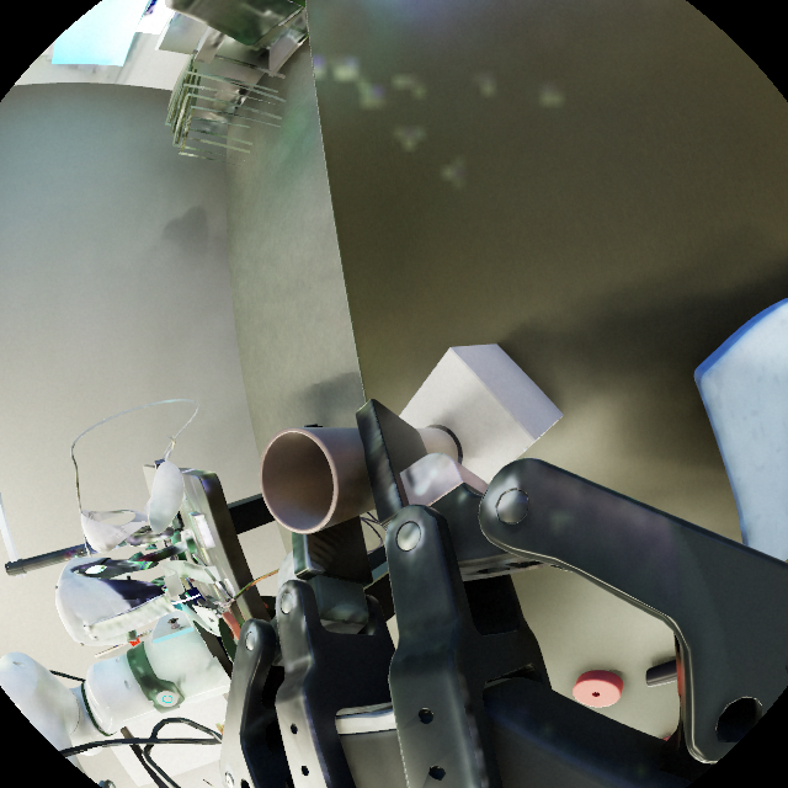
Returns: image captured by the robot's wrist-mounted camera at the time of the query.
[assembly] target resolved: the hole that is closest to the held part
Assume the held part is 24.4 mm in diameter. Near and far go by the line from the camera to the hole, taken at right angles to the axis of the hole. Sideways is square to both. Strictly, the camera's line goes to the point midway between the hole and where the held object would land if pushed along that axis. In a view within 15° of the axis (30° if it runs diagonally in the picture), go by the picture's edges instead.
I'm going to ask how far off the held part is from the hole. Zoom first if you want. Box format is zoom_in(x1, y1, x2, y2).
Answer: zoom_in(240, 360, 510, 630)
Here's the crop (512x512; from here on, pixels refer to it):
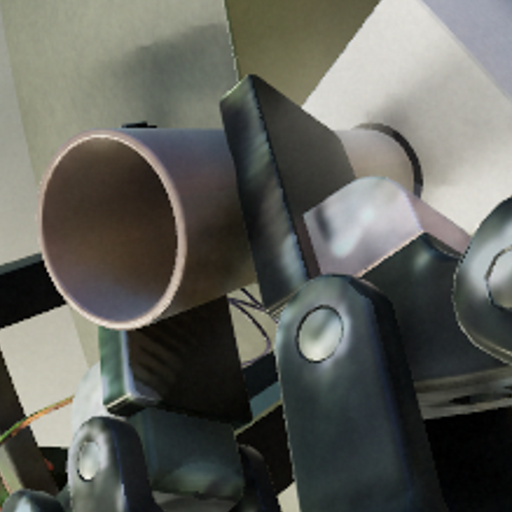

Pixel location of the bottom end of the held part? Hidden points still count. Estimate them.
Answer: (365,180)

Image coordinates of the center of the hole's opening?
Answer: (377,173)

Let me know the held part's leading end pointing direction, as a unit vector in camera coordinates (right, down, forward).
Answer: [0.44, 0.09, 0.89]

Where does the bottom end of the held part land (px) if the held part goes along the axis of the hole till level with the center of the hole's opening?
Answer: (376,174)

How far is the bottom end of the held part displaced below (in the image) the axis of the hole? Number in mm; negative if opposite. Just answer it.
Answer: 0.1

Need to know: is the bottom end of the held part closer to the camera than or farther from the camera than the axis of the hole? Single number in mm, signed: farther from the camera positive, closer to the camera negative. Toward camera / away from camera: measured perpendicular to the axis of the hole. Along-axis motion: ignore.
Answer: 0.3

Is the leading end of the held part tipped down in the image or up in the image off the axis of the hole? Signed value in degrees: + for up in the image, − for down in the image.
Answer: -5

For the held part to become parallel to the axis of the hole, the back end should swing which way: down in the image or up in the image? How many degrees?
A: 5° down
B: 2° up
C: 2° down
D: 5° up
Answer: A

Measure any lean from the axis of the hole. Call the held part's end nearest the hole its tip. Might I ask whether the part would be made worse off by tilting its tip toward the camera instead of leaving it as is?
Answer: No
